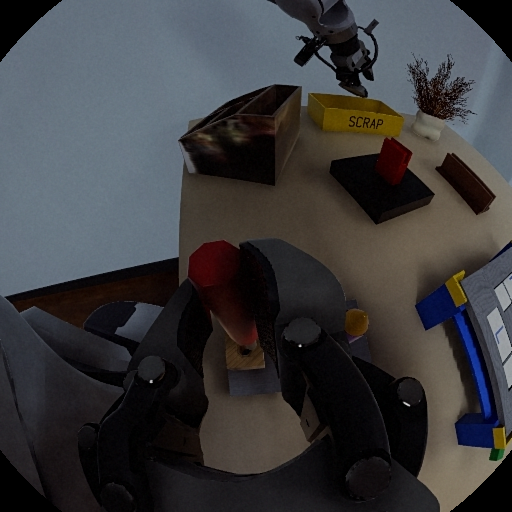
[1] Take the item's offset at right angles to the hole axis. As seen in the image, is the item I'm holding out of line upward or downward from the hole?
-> upward

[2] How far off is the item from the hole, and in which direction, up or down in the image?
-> 3 mm up

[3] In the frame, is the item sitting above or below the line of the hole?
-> Above

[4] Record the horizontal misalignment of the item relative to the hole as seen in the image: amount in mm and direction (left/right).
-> 6 mm right

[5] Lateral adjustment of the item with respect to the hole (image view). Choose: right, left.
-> Left

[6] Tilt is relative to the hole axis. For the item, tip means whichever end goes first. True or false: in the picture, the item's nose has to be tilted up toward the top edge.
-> True

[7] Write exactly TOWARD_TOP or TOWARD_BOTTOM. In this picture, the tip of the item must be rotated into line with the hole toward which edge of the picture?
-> TOWARD_TOP

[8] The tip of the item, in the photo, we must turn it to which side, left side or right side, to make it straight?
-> left
